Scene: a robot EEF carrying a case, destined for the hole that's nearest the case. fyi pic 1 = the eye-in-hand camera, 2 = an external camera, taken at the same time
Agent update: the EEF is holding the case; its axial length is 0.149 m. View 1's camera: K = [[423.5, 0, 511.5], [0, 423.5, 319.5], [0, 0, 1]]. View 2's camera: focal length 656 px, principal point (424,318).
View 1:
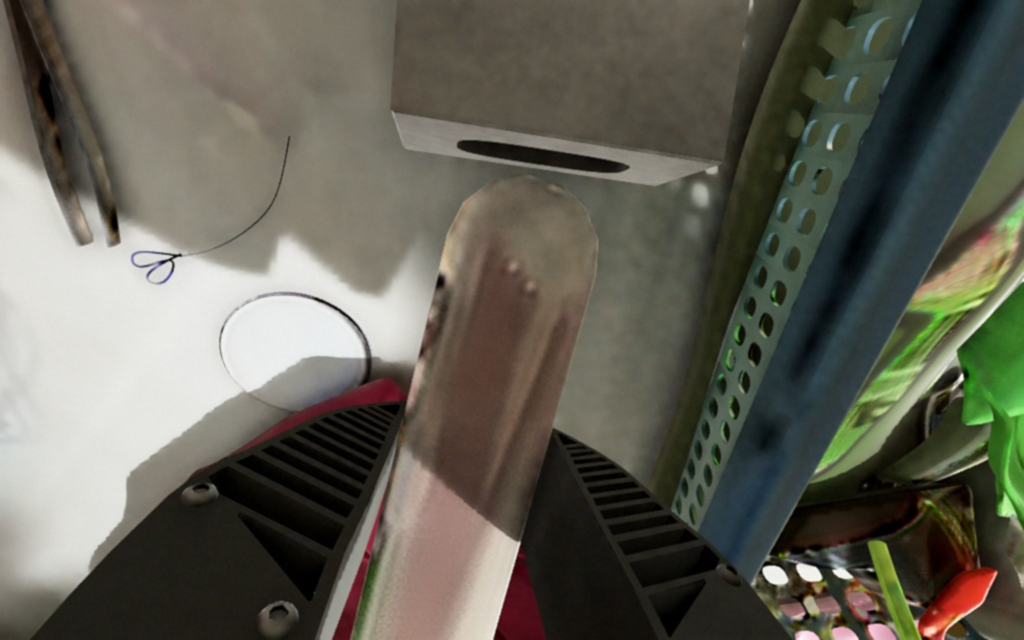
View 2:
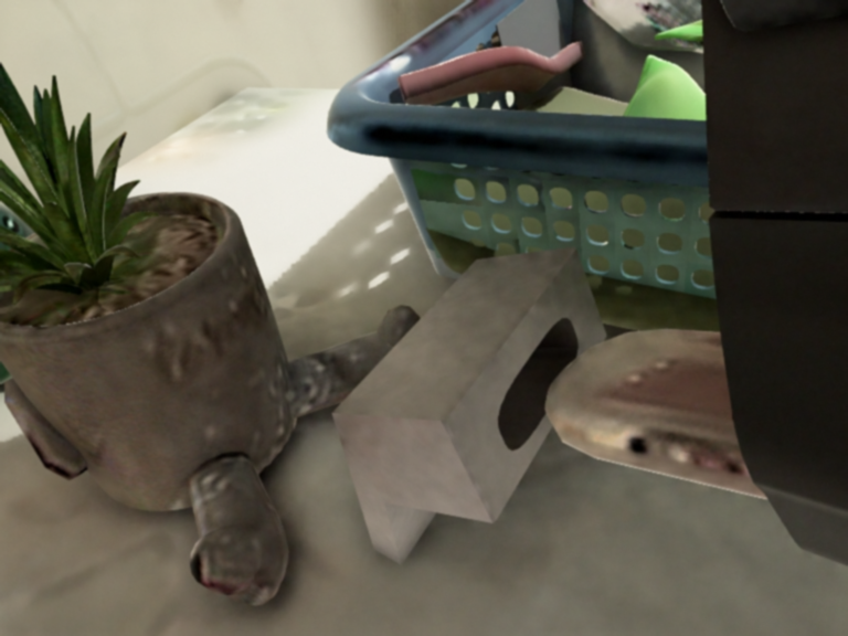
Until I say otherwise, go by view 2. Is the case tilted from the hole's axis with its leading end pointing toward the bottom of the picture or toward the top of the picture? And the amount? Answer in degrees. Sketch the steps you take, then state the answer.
Leading end at (561,379)
30 mm back along its center line: (704,400)
If it were straight, that would be at (712,381)
The difference has a component of 18.2 px toward the bottom of the picture
At about 5.74 px/mm, that's 18.2 / 5.74 = 3.2 mm
Its back end leans asin(3.2 / 30) = 6° that way, so its leading end points toward the top of the picture
Final answer: 6° up
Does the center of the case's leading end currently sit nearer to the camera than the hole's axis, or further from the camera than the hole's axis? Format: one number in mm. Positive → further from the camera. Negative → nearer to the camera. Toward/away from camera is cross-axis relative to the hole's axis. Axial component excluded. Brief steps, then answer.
View 2: leading end at (561,379), hole at (541,379)
View 1: leading end at (542,180), hole at (544,157)
Let g be the gap along the axis, d the offset away from view 2's camera, and s the offset downward in view 2
s ≈ -0.1 mm
In view 2 it looks 4.1 mm out along the axis: 0.86 g + 0.51 d = 4.1
In view 1 it looks 0.2 mm across the axis (right is positive): 0.63 d - 0.78 s = 0.2
Solving: g = 4.7 mm, d = 0.2 mm
Final answer: 0.2
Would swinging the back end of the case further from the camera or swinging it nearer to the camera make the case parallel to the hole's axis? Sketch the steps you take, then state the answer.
If it were straight, the case would be seen about 61° from end-on
It's seen about 55° from end-on
Its back end leans 61 - 55 = 6° nearer to the camera, so its leading end points further from the camera
Final answer: further
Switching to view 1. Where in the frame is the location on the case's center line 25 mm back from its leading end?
(513,293)
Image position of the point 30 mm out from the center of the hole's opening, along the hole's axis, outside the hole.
(529,298)
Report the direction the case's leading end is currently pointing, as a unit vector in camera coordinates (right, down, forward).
[0.25, -0.96, -0.12]
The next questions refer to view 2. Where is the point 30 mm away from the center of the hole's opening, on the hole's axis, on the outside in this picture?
(685,382)
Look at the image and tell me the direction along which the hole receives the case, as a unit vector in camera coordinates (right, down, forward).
[-0.75, 0.05, 0.66]
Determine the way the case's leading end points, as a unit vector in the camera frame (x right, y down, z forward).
[-0.67, -0.05, 0.74]
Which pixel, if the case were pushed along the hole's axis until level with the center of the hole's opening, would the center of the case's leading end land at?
(542,379)
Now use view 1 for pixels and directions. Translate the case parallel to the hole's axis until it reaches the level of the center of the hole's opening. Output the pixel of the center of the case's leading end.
(545,158)
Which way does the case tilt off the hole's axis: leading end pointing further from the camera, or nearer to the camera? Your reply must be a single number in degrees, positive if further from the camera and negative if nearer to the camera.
1
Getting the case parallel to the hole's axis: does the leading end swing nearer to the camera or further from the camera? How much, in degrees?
1° nearer
